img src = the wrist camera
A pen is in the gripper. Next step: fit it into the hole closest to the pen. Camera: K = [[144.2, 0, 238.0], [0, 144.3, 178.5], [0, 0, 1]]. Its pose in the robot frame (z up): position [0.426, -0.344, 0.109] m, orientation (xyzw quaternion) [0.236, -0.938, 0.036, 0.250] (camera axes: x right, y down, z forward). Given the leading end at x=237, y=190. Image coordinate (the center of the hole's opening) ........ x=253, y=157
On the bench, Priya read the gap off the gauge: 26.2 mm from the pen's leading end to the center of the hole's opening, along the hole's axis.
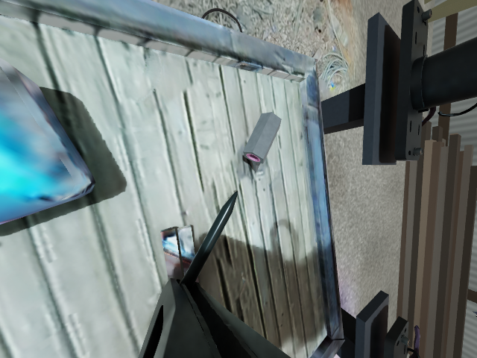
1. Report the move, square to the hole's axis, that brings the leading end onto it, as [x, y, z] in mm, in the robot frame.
[-1.6, 0.0, -2.6]
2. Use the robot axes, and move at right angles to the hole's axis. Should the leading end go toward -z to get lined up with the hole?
Yes
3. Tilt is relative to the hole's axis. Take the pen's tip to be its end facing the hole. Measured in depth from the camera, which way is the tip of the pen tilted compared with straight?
Toward the camera
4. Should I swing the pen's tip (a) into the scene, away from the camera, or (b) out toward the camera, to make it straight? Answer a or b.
a
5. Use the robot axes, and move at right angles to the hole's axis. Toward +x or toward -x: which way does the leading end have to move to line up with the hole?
-x
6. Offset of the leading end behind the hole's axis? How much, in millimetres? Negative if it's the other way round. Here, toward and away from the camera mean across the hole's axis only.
-3.1
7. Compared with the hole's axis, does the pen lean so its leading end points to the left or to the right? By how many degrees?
3° right
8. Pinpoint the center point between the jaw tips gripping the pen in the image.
x=179, y=288
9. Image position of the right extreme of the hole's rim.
x=259, y=160
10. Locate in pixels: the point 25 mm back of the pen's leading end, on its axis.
x=218, y=225
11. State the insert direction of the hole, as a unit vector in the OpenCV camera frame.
[0.43, -0.89, 0.19]
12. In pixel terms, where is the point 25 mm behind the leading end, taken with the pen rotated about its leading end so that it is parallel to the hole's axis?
x=220, y=226
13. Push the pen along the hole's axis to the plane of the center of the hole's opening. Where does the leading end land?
x=253, y=156
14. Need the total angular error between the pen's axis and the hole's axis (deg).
5
